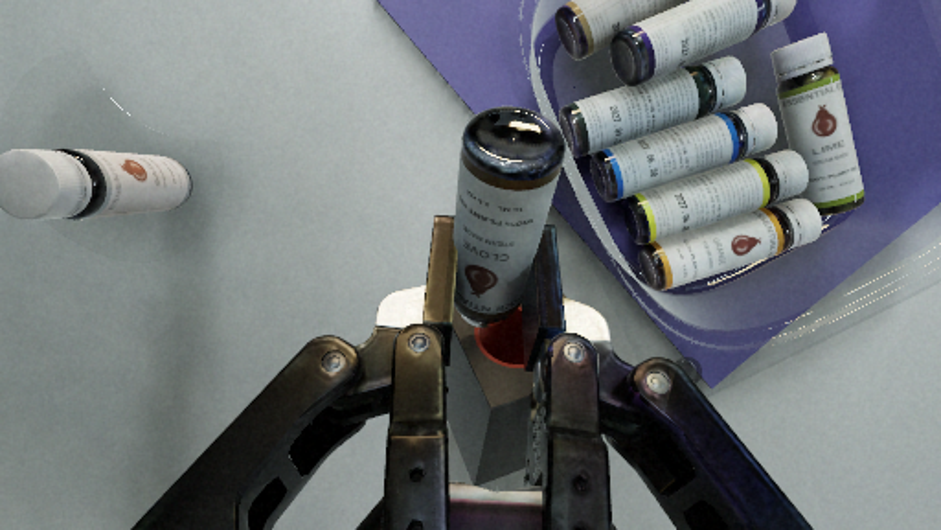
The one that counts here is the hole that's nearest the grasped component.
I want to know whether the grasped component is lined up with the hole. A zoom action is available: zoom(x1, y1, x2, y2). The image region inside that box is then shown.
zoom(230, 30, 680, 480)
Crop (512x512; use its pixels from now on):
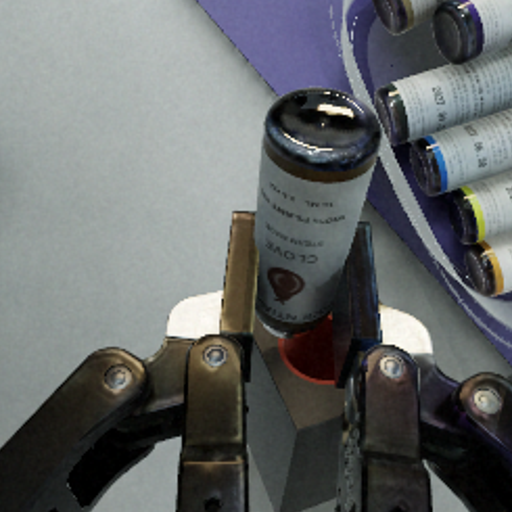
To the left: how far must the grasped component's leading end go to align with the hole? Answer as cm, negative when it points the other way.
-1.19
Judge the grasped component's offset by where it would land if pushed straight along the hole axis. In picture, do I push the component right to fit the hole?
Yes
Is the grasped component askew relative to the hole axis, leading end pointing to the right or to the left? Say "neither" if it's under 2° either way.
neither
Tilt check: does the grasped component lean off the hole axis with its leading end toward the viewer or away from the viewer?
Away
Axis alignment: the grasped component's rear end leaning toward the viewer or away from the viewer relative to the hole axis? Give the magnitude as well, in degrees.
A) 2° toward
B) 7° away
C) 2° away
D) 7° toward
D
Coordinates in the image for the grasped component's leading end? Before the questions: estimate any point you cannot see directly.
[287, 315]
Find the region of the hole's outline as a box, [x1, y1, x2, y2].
[283, 316, 361, 380]
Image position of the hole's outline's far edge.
[327, 317]
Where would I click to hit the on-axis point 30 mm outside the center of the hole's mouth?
[338, 279]
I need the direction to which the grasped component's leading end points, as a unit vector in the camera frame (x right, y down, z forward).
[-0.08, 0.61, 0.78]
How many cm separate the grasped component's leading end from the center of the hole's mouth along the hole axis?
1.38 cm
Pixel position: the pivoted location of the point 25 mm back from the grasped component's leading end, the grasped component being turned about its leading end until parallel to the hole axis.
[297, 252]
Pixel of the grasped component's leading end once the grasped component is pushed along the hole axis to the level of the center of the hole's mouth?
[283, 344]
